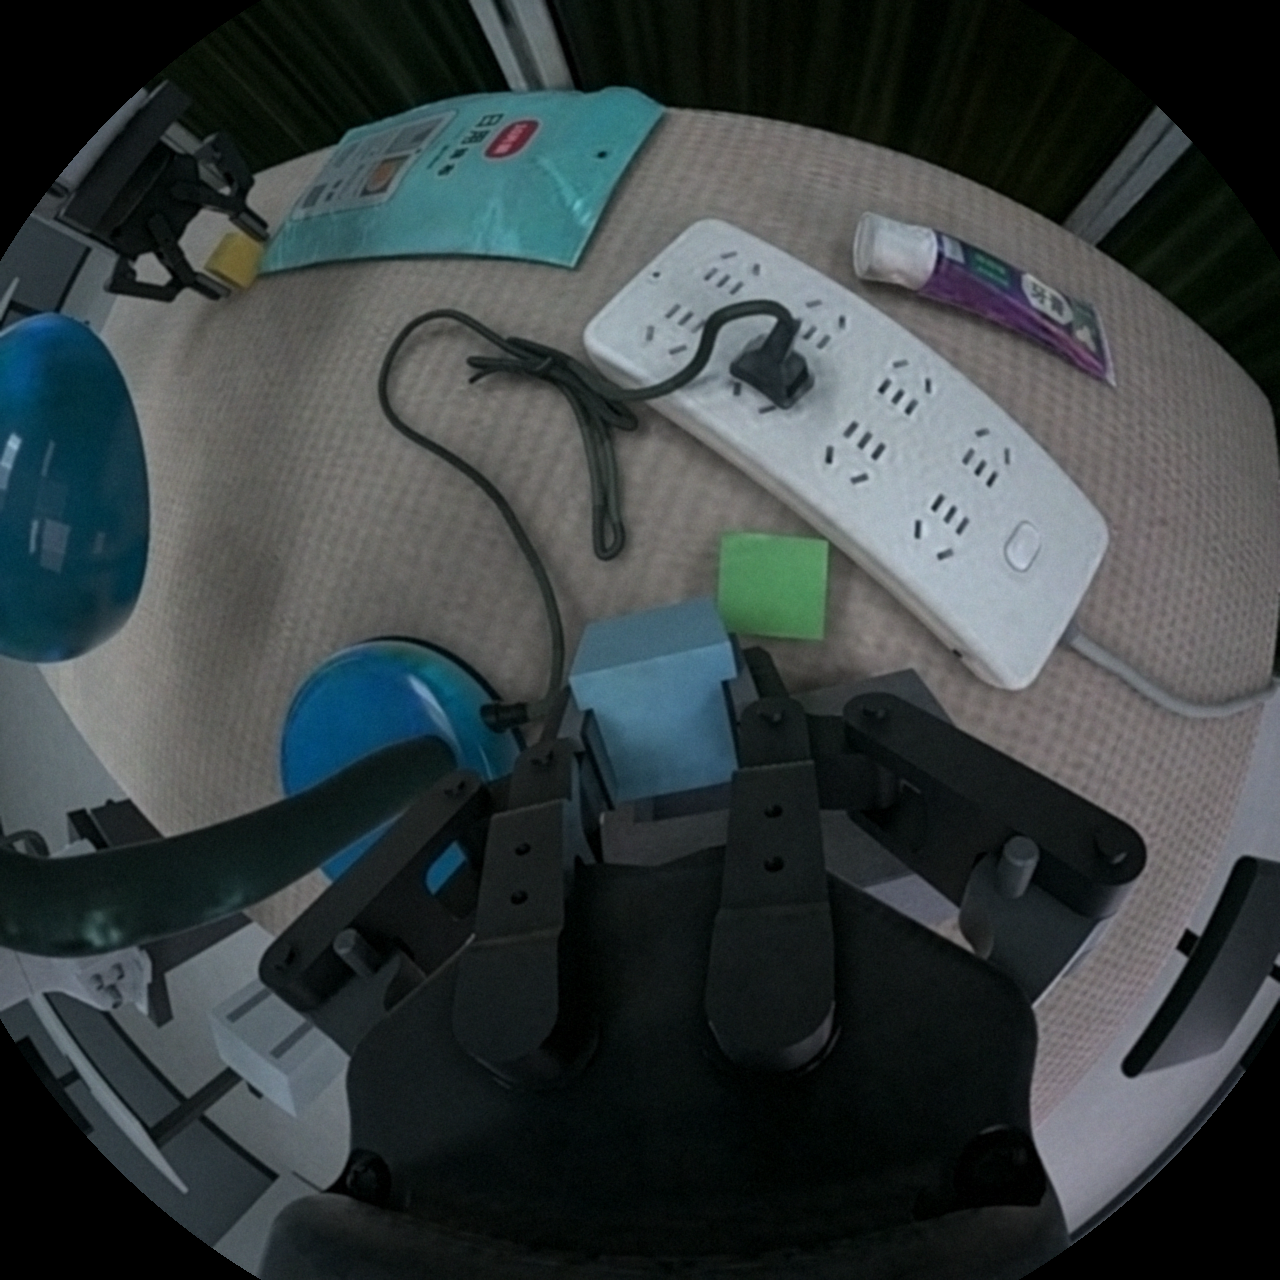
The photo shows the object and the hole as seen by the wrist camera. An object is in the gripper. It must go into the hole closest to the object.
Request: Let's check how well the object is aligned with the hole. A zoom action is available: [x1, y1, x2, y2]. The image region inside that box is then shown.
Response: [440, 550, 810, 920]
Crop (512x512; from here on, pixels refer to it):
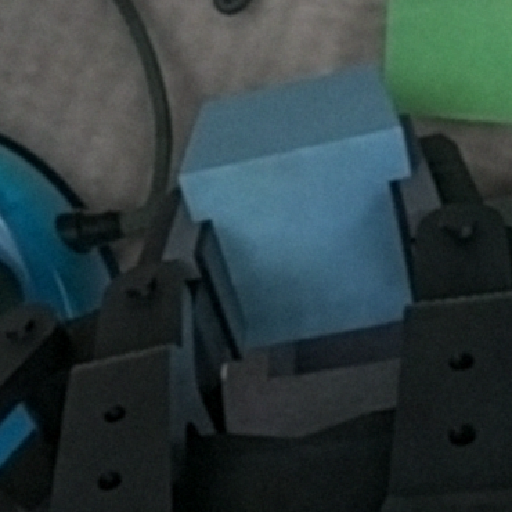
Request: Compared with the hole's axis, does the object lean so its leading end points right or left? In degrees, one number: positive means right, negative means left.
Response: -1
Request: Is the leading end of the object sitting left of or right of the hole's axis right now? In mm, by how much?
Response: left, 3.3 mm
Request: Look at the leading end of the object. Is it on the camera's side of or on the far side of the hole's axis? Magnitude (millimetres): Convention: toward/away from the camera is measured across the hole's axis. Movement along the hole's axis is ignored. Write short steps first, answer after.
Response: Leading end at (331, 278), hole at (355, 304)
Gap along the axis ≈ 14.7 mm
Pushed straight in, it lands at (346, 331)
Its miss has a component of 23.8 px towards the camera
Scale that way ≈ 3.14 px/mm
Offset = 23.8 / 3.14 = 7.6 mm
=> camera's side, 7.6 mm
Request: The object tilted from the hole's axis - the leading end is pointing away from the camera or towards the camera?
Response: towards
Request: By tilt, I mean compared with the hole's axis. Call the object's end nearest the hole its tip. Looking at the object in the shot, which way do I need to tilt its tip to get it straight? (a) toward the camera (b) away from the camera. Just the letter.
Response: b
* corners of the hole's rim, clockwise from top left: (274, 267), (429, 238), (454, 347), (267, 379)
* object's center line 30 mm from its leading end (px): (297, 141)
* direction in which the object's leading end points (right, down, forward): [0.23, 0.90, 0.36]
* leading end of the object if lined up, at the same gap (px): (342, 251)
